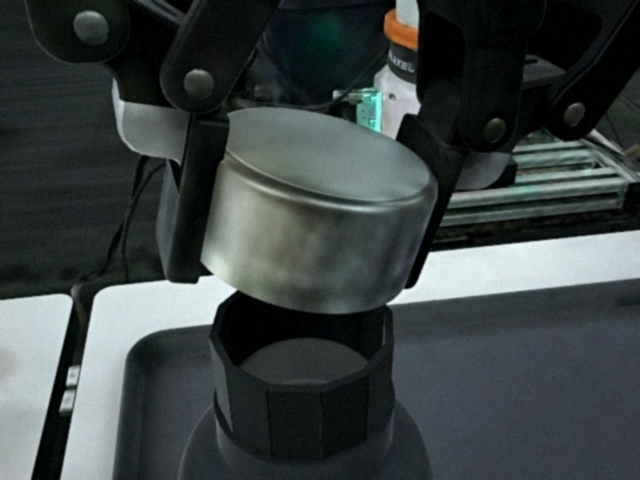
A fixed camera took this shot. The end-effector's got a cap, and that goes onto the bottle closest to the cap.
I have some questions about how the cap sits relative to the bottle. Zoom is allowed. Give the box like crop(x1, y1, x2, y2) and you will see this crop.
crop(110, 110, 480, 480)
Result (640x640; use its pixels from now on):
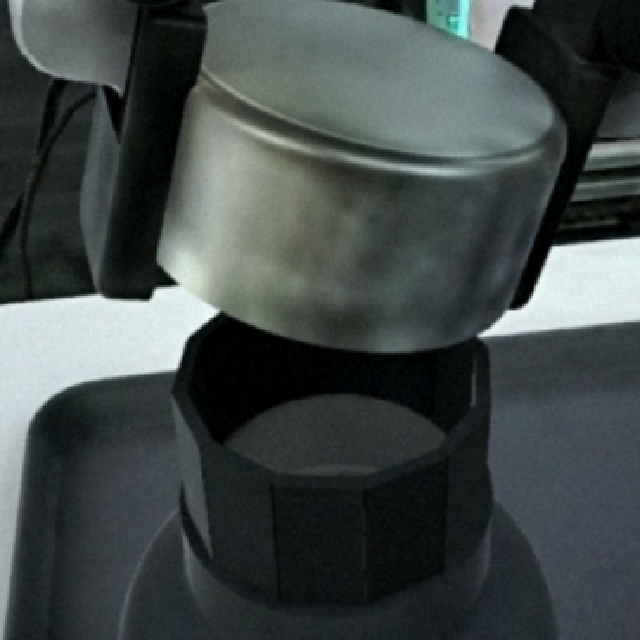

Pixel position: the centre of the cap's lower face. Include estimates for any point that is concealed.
(329, 236)

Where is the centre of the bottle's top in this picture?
(333, 369)

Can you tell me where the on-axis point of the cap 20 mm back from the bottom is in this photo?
(364, 97)

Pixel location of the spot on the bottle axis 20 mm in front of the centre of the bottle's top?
(330, 250)

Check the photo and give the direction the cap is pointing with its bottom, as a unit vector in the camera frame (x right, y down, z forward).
[-0.23, 0.85, 0.47]

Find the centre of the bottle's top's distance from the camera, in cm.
15.6 cm

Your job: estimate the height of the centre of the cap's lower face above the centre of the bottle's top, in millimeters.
19.6 mm

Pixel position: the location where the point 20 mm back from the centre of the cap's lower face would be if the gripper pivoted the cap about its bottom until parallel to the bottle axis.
(324, 100)

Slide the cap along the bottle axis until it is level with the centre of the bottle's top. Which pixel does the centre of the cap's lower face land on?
(332, 352)

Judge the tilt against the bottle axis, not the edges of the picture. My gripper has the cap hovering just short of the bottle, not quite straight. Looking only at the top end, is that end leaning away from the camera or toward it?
Away from the camera.

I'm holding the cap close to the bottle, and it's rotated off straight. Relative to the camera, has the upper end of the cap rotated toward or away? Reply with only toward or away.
away

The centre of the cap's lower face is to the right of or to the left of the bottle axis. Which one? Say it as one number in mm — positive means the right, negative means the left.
-0.1

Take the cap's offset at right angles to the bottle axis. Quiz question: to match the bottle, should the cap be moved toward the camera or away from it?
Toward it

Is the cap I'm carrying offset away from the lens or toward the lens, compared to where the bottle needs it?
It's offset away from the lens.

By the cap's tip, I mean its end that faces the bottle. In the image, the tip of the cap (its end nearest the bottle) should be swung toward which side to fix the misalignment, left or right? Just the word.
right

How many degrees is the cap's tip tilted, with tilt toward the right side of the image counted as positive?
-14°

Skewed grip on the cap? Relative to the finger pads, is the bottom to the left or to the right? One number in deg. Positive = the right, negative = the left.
2
